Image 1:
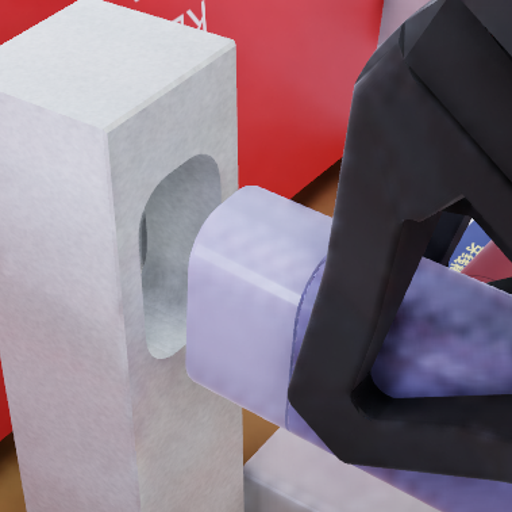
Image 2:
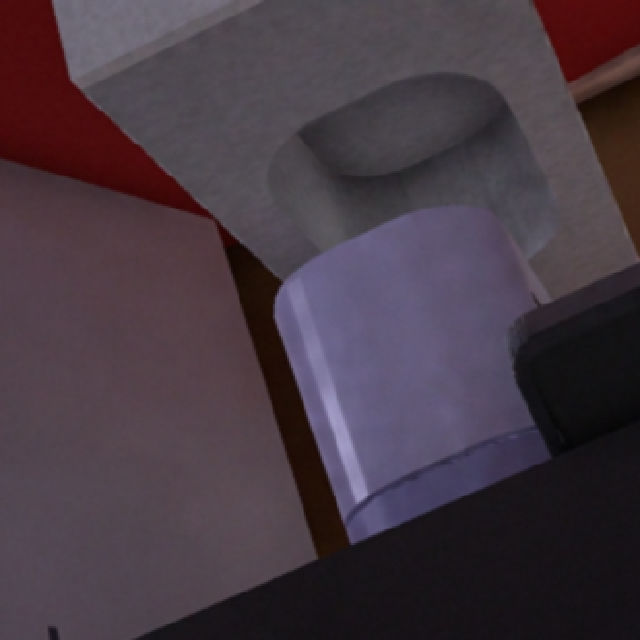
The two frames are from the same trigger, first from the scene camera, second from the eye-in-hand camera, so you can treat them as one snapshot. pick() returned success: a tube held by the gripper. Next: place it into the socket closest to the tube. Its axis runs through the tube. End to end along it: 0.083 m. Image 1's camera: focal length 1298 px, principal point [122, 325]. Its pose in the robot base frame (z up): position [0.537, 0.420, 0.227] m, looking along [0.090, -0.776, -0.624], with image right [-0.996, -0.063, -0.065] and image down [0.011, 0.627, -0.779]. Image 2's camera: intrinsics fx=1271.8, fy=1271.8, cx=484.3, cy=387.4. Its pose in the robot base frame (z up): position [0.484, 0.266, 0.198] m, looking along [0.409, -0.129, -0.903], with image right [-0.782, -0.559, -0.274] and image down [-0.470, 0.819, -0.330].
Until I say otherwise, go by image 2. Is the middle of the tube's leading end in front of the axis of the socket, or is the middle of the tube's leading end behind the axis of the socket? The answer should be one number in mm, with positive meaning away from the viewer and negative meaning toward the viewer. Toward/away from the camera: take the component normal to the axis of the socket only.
-0.5
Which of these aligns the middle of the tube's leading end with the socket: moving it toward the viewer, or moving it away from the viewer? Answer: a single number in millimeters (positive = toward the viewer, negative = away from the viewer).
-0.5
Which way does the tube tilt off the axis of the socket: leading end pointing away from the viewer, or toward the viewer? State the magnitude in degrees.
4° toward
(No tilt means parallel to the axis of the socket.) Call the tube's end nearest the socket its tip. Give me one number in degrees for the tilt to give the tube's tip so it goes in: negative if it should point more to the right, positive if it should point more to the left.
-2°
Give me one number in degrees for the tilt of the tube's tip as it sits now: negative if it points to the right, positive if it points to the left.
+2°
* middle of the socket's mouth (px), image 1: [183, 259]
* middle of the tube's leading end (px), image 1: [221, 284]
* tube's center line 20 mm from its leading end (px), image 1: [324, 334]
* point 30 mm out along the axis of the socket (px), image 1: [332, 321]
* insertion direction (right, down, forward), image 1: [-0.77, -0.36, 0.53]
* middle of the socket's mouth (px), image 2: [426, 204]
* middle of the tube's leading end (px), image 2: [423, 305]
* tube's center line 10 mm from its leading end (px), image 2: [460, 401]
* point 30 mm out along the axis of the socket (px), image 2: [526, 483]
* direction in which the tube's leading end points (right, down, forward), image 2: [-0.34, -0.87, 0.34]
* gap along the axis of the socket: 10.5 mm
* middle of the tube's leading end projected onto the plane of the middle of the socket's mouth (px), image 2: [392, 213]
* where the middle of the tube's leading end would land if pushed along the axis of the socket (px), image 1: [171, 263]
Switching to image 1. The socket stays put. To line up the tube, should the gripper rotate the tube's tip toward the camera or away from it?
Rotate the tip 4° away from the camera.
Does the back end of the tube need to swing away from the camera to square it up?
No
